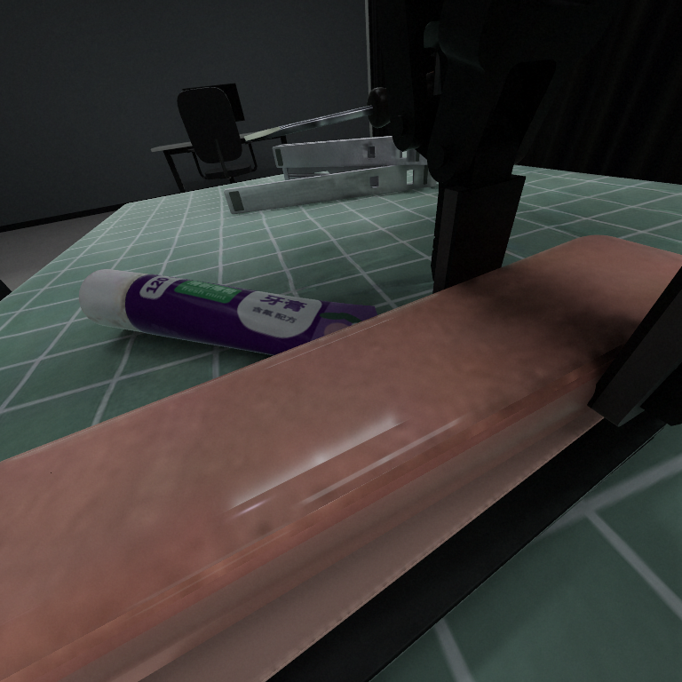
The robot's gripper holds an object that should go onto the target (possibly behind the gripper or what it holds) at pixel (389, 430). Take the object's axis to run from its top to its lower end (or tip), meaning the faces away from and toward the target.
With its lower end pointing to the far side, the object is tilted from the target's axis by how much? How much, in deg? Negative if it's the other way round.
2

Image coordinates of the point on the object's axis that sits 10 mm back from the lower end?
(391, 385)

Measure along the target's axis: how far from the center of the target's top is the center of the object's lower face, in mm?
4.9 mm

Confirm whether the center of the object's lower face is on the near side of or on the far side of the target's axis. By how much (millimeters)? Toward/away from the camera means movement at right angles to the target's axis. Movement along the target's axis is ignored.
2.8 mm to the far side

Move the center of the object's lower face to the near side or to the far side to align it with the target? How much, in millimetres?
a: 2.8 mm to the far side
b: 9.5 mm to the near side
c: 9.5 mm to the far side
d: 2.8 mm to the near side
d

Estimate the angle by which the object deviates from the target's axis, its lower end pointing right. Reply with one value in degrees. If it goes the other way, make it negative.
1

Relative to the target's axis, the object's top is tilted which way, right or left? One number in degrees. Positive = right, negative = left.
-1

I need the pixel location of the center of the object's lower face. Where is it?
(392, 410)

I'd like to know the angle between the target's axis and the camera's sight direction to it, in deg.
33

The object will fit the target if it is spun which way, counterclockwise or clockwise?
counterclockwise

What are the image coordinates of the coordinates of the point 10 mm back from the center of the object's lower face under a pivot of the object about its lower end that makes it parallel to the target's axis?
(392, 384)

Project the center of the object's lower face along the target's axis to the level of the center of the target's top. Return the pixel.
(392, 421)
